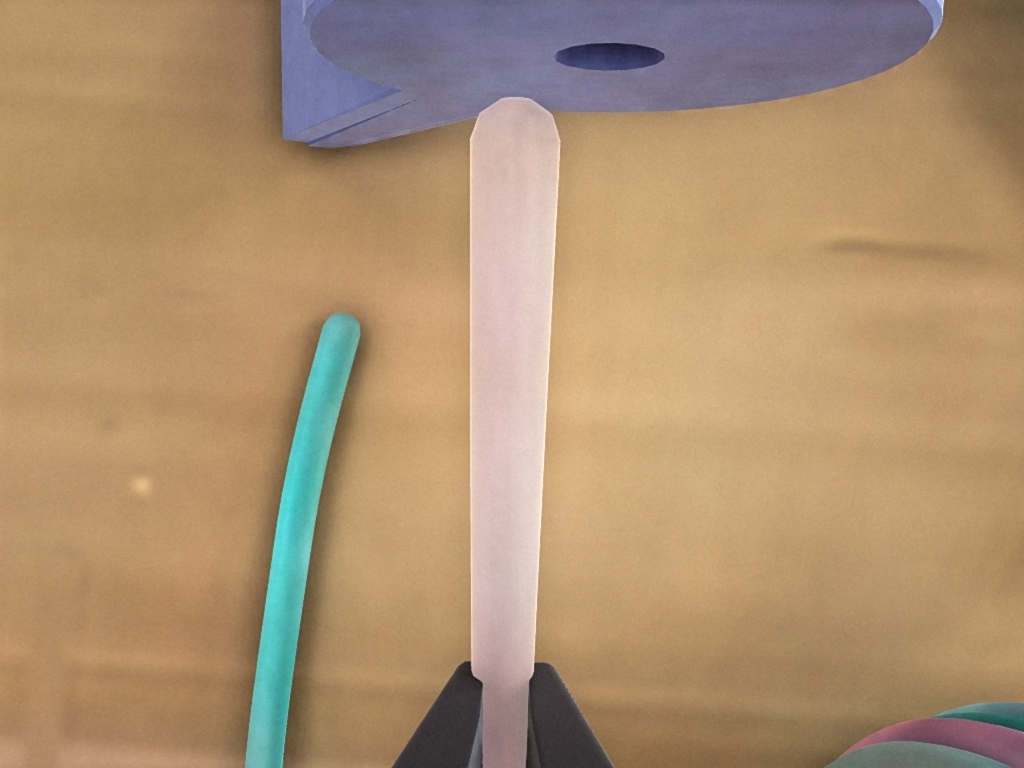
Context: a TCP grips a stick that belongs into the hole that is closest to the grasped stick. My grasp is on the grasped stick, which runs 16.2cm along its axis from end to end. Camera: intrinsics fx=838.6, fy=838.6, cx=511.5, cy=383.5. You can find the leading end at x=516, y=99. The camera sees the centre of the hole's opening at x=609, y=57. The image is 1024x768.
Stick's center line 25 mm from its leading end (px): x=511, y=363
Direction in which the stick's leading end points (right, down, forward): [0.02, -0.87, -0.50]
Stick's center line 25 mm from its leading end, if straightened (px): x=509, y=395
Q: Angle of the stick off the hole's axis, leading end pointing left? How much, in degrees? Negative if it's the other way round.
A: -1
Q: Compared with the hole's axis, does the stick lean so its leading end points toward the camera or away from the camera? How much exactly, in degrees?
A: Toward, 22°
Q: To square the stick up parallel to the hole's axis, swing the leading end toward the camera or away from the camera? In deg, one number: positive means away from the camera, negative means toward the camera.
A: 22
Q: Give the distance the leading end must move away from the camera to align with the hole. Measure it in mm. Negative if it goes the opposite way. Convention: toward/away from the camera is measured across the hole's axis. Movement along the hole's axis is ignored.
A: 5.2
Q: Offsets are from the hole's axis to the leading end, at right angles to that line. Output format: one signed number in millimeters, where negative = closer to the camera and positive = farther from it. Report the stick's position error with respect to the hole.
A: -5.2
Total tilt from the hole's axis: 22°
